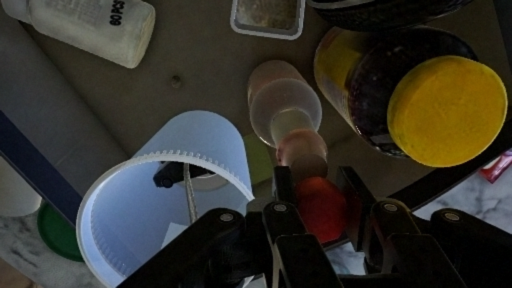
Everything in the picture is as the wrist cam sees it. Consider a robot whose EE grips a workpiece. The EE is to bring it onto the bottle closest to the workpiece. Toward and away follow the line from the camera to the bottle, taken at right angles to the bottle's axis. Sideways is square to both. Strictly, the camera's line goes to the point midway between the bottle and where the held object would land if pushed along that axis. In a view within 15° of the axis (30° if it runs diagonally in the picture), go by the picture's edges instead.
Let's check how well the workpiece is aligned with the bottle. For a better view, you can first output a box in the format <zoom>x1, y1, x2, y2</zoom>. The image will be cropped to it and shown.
<zoom>250, 140, 370, 260</zoom>
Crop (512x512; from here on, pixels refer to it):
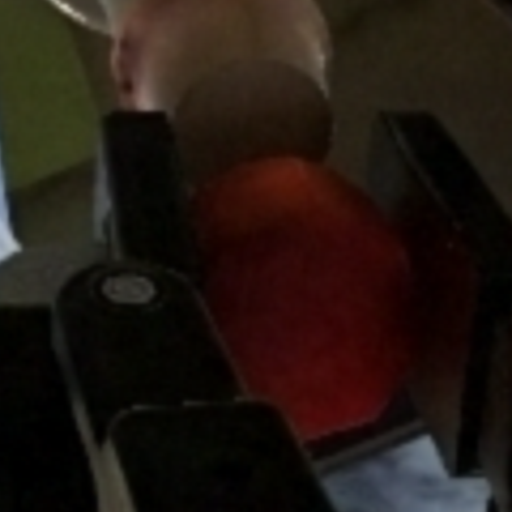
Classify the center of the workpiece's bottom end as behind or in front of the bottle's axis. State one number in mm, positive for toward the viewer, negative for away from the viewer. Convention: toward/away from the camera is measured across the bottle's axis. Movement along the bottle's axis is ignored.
-9.9
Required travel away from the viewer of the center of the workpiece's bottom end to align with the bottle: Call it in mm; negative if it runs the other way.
-9.9
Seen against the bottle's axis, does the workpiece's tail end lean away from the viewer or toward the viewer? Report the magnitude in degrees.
toward, 5 deg
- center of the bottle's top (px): (252,133)
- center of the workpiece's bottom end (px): (273,265)
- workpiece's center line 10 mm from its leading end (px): (292,310)
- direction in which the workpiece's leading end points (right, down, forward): [-0.03, -0.29, 0.96]
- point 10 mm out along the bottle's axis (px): (269,177)
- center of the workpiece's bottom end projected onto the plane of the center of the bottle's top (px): (255,216)
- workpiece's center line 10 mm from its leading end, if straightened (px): (292,318)
